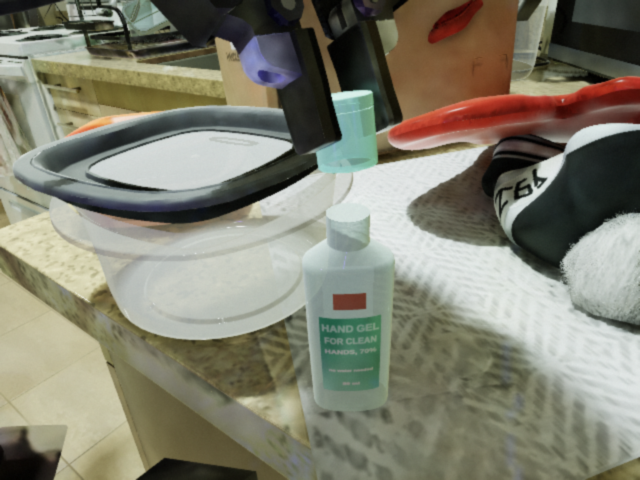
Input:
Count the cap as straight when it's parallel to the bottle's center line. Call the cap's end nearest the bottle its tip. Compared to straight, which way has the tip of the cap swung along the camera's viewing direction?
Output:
Toward the camera

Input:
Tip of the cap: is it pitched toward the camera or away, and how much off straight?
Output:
Toward, 6°

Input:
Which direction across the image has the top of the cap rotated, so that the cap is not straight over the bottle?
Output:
Left

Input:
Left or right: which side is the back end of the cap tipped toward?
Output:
Left
